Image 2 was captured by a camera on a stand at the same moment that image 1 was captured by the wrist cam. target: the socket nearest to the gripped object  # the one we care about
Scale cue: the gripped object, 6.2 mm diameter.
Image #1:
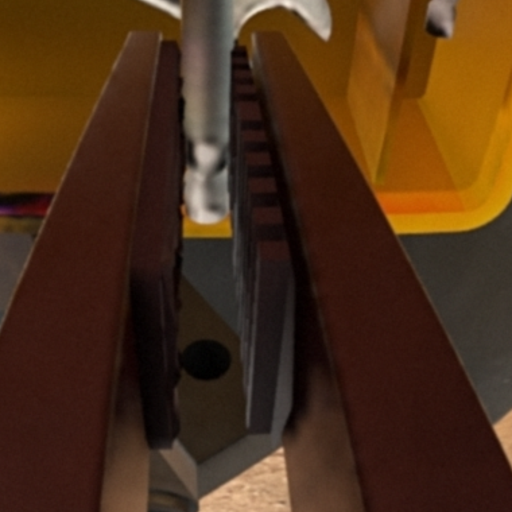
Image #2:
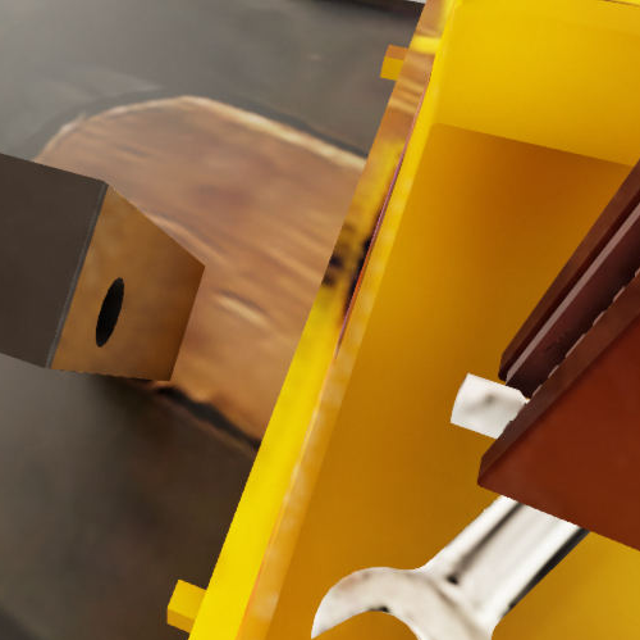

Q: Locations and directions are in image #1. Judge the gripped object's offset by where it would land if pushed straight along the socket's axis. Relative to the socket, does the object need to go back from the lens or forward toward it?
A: Back from the lens, 5 mm.
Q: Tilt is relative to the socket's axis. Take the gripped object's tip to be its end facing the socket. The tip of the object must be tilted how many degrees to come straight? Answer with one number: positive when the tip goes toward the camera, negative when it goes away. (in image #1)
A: -3°
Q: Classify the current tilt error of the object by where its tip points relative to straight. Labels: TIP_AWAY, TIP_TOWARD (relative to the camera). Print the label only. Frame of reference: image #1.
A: TIP_TOWARD
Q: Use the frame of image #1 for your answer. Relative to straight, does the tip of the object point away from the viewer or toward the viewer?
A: toward
